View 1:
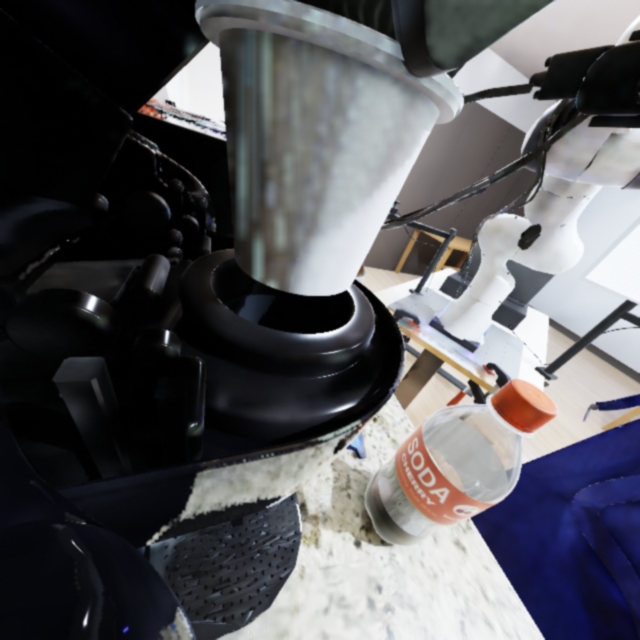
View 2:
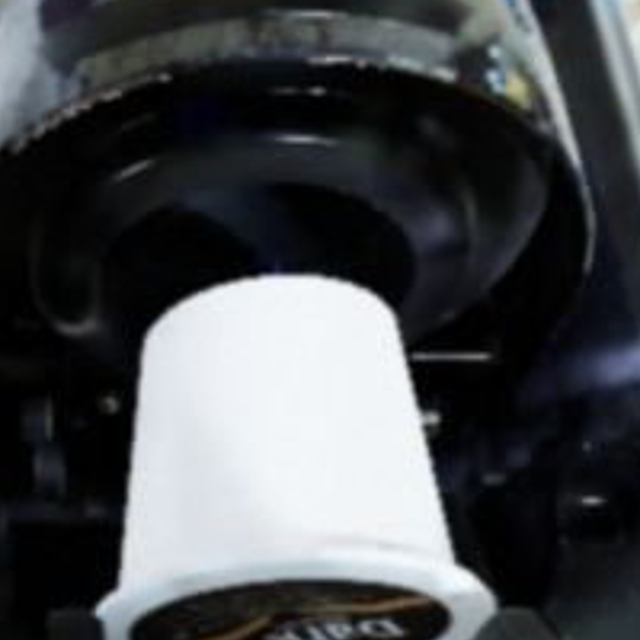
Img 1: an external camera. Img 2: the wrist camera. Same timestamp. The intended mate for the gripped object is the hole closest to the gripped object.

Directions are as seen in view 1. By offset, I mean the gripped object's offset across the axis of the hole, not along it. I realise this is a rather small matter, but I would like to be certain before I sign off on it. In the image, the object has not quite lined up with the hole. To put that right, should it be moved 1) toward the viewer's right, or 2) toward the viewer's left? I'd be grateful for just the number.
2

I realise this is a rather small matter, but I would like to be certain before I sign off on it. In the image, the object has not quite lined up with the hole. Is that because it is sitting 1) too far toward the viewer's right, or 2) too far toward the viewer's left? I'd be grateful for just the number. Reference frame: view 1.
1

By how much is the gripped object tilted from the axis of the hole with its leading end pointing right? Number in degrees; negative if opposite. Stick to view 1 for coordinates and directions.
+2

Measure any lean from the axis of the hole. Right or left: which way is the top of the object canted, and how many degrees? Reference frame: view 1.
Left, 2 degrees

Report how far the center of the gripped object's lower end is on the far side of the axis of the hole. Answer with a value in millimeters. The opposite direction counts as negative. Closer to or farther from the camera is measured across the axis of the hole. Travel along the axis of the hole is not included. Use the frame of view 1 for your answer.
-2.0

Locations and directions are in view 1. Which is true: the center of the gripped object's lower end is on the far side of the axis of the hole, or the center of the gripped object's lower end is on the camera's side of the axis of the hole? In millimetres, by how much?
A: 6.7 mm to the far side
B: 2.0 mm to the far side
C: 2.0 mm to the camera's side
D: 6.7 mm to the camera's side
C

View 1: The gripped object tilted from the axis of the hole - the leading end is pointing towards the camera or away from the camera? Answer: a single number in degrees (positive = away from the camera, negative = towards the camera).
+1
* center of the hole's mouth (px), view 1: [288, 287]
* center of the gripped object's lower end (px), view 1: [296, 263]
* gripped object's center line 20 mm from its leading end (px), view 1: [311, 193]
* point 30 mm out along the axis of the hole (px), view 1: [311, 190]
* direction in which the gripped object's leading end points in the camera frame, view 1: [-0.25, 0.78, 0.58]
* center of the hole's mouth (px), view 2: [249, 291]
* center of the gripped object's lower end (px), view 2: [268, 347]
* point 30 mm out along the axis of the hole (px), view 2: [259, 472]
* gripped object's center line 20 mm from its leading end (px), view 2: [276, 473]
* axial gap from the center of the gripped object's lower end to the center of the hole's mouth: 9.8 mm
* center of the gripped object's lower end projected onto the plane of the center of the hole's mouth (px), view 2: [264, 290]
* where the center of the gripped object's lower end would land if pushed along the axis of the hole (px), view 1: [289, 290]

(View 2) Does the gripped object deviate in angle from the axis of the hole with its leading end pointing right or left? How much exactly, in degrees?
0°

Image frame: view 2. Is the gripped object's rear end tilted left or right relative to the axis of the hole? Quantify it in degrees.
0°

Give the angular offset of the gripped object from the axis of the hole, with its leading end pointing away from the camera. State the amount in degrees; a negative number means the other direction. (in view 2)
-3

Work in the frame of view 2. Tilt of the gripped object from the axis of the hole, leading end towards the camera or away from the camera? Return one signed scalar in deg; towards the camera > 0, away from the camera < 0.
+3
